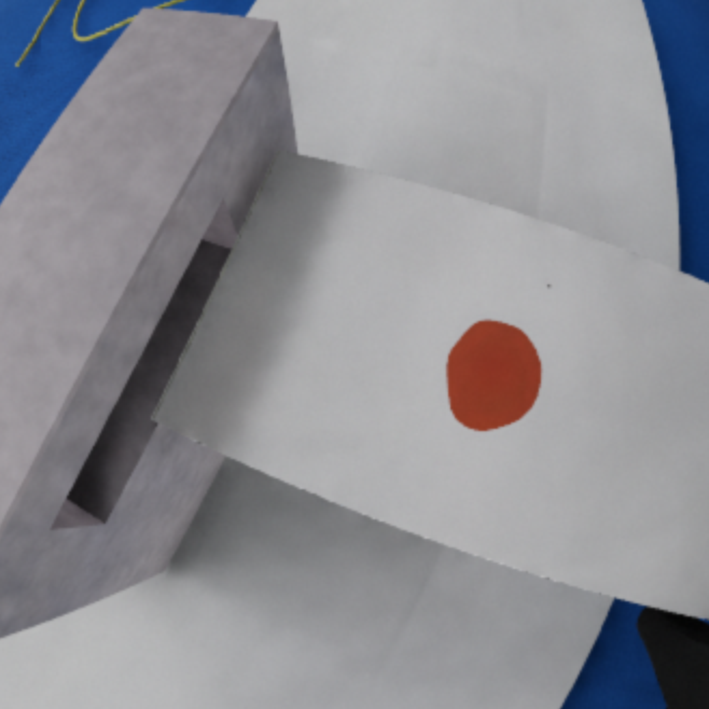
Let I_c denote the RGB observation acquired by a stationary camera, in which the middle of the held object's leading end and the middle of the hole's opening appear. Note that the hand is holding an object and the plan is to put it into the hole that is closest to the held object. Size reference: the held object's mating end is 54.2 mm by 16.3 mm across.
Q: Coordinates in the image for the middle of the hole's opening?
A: (159, 374)
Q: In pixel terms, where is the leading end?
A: (230, 290)
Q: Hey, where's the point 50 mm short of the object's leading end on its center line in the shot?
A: (495, 381)
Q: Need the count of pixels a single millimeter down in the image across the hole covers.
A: 6.0
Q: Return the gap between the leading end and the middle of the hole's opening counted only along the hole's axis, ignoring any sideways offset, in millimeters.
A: 2.1 mm
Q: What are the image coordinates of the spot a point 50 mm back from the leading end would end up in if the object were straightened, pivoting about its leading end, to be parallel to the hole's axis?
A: (489, 390)
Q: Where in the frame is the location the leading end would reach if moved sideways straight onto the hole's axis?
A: (170, 380)
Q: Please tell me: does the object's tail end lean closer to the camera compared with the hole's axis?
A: Yes
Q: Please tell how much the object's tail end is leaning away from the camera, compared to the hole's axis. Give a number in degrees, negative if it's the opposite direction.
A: -3
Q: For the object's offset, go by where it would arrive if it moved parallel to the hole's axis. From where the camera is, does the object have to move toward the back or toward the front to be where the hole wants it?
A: front
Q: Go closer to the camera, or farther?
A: Closer.
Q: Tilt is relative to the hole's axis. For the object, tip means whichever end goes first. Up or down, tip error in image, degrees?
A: Down 2°
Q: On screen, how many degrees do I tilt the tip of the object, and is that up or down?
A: 2°, up
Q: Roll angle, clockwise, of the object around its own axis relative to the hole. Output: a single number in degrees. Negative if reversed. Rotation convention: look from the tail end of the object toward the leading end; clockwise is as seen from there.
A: -1
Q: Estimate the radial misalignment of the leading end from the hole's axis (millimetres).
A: 21.2 mm
